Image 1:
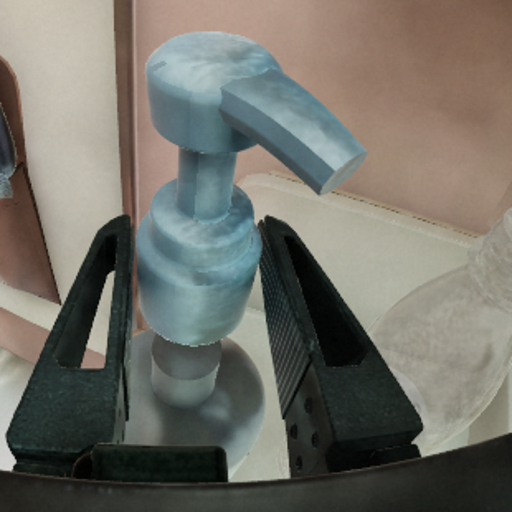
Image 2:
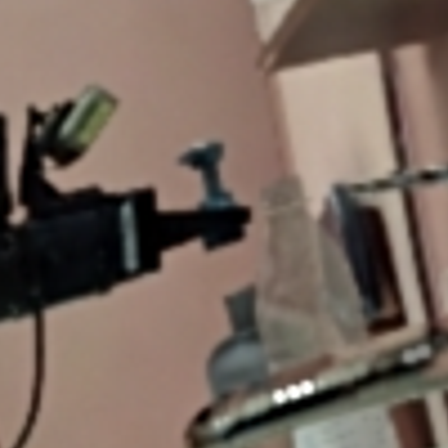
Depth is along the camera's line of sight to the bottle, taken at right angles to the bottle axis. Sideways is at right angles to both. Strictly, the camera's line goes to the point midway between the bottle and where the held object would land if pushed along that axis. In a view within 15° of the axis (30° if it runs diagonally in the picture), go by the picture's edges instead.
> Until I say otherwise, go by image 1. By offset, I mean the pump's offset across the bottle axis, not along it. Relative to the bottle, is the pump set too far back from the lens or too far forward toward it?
Too far forward toward the lens, 1.8 mm.

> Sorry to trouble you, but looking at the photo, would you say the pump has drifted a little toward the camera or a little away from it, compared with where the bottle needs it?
toward
